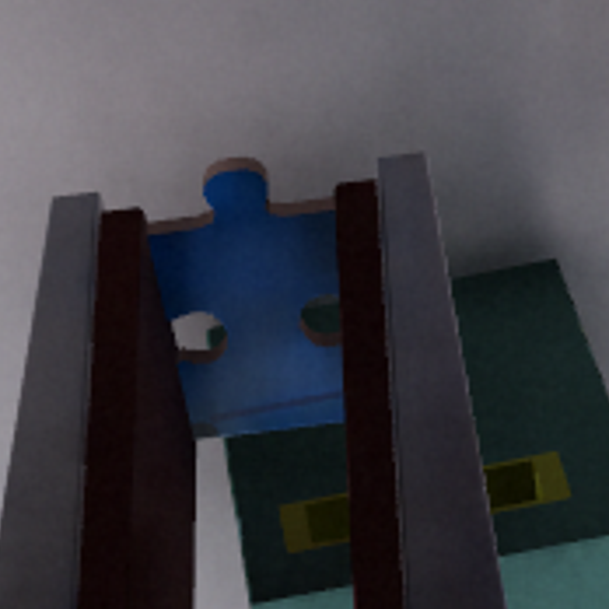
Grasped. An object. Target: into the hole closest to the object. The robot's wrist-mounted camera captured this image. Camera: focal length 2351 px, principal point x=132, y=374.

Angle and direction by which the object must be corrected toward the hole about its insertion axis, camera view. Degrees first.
6° counterclockwise
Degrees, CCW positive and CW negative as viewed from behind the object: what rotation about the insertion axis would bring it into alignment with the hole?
6°
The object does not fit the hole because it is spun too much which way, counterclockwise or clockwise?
clockwise
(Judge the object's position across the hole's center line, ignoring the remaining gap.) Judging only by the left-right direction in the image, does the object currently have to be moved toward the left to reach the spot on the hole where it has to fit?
No
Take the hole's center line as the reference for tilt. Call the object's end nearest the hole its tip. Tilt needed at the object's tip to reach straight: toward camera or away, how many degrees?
Toward, 4°
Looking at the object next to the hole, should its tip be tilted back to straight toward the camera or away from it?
Its tip should be tilted back toward the camera.
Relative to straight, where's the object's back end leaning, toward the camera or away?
It's leaning toward the camera.
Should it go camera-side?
Yes.
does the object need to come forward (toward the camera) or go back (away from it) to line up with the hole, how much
forward, 2.6 mm
